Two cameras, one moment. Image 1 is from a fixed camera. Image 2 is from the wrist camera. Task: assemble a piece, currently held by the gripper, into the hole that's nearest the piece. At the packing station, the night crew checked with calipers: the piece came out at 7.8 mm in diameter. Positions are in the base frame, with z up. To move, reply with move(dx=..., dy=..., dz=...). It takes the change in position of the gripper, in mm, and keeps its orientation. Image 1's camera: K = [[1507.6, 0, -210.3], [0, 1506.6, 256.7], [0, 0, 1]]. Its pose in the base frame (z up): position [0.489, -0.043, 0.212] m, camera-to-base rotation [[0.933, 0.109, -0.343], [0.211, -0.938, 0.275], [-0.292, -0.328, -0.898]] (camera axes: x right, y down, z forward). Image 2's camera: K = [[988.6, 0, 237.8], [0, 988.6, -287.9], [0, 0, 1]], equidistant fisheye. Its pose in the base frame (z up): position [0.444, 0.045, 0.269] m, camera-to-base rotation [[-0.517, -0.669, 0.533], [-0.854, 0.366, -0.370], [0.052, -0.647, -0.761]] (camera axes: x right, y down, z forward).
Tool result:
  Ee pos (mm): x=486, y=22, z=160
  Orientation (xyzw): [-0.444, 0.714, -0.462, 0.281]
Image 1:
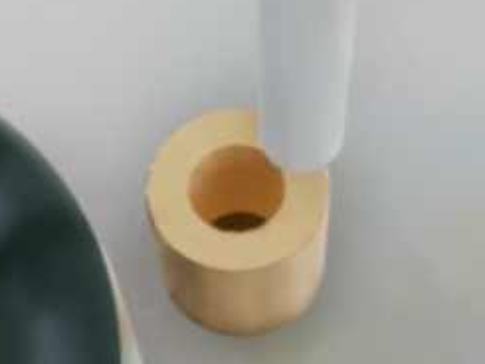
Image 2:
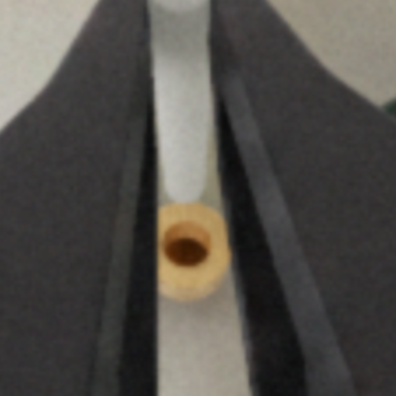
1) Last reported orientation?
[-0.444, 0.714, -0.462, 0.281]

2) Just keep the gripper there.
move(dx=0, dy=0, dz=0)
